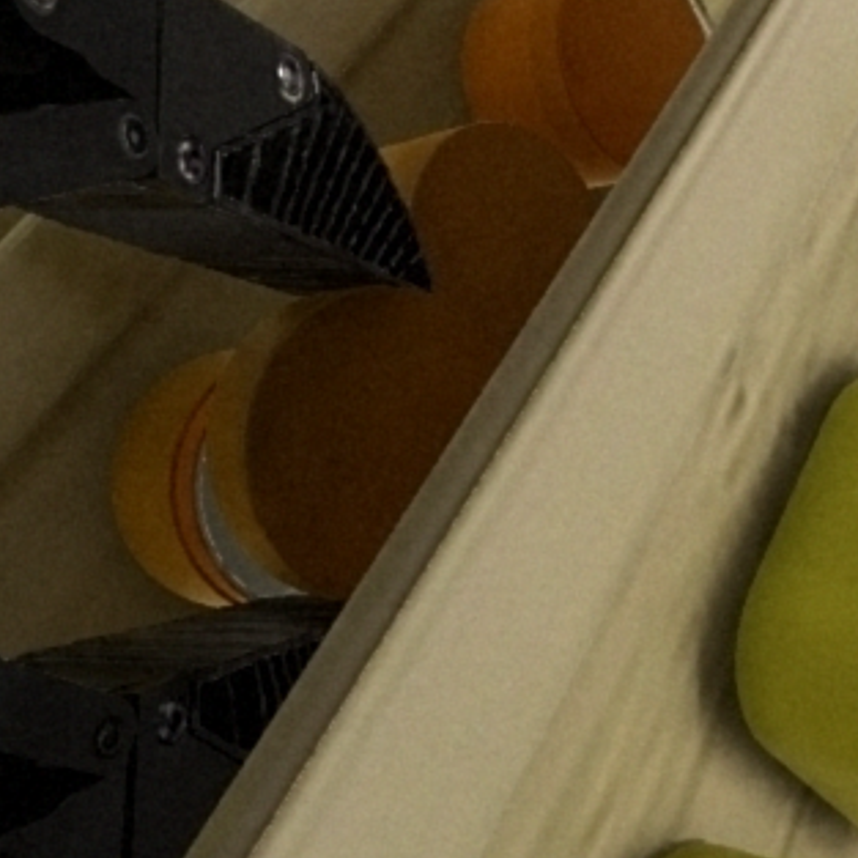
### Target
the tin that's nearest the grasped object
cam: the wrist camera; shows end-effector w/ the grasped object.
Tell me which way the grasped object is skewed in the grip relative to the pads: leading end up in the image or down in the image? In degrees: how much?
0°
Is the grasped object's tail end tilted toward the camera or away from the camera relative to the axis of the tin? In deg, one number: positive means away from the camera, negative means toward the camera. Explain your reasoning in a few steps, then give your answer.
Leading end at (362, 444)
10 mm back along its center line: (399, 445)
If it were straight, that would be at (398, 445)
The difference has a component of 0.5 px away from the camera
At about 5.4 px/mm, that's 0.5 / 5.4 = 0.1 mm
Its tail end leans asin(0.1 / 10) = 1° that way, so its leading end points toward the camera
So: +1
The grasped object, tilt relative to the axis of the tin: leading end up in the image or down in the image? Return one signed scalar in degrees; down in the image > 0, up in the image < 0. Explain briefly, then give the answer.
Leading end at (362, 444)
10 mm back along its center line: (399, 445)
If it were straight, that would be at (398, 445)
The difference has a component of 0.8 px up in the image
At about 6.13 px/mm, that's 0.8 / 6.13 = 0.1 mm
Its tail end leans asin(0.1 / 10) = 1° that way, so its leading end points down in the image
So: +1
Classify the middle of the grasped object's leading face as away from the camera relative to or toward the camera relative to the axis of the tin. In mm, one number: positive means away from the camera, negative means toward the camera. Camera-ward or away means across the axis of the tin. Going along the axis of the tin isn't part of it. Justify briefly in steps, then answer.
Leading end at (362, 444), tin at (336, 483)
Gap along the axis ≈ 17.8 mm
Pushed straight on, it lands at (304, 443)
Its miss has a component of 35.1 px toward the camera
Scale that way ≈ 5.21 px/mm
Offset = 35.1 / 5.21 = 6.7 mm
So: -6.7
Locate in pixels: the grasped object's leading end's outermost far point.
(487, 453)
